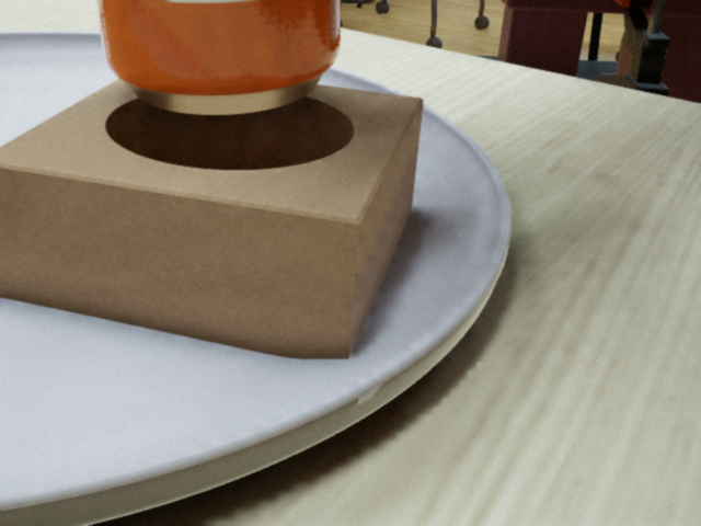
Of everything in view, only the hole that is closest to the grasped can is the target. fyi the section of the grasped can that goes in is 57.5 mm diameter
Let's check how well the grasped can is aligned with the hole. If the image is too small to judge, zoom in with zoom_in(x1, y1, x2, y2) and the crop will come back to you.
zoom_in(40, 0, 440, 400)
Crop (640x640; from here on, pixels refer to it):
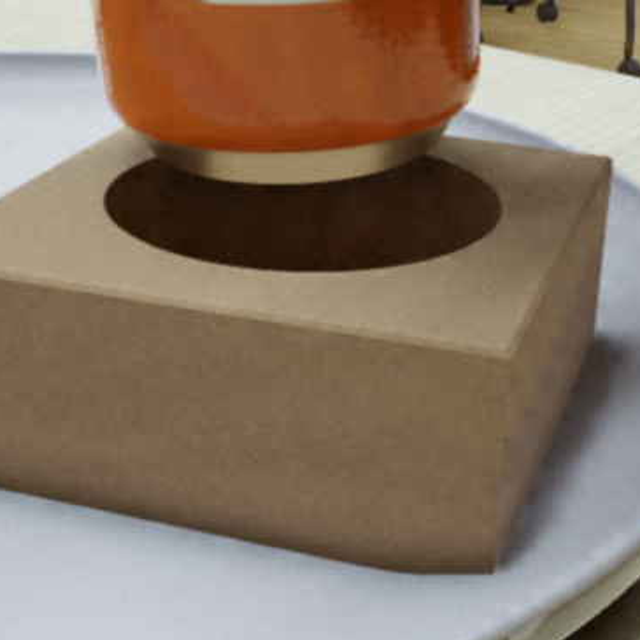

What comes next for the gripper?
Tilt the grasped can's upper end 4° right and 2° away from the camera, pivoting on its lower end. Shift the grasped can 1.4 mm right and 16.5 mm towards the camera. Then guide it straight in.

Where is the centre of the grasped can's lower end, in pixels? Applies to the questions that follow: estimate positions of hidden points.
x=297, y=132

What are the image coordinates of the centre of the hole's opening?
x=307, y=196

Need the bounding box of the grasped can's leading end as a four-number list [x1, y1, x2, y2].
[144, 86, 447, 188]

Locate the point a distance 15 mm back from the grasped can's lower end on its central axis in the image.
x=290, y=37

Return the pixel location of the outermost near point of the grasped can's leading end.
x=297, y=187

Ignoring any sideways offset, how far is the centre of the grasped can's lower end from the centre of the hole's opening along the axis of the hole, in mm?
4.8 mm

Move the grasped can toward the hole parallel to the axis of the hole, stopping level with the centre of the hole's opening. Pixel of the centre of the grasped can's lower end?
x=297, y=161

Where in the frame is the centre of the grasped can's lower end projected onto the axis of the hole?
x=307, y=165

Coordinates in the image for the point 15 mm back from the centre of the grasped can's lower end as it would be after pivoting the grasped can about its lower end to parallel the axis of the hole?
x=297, y=36
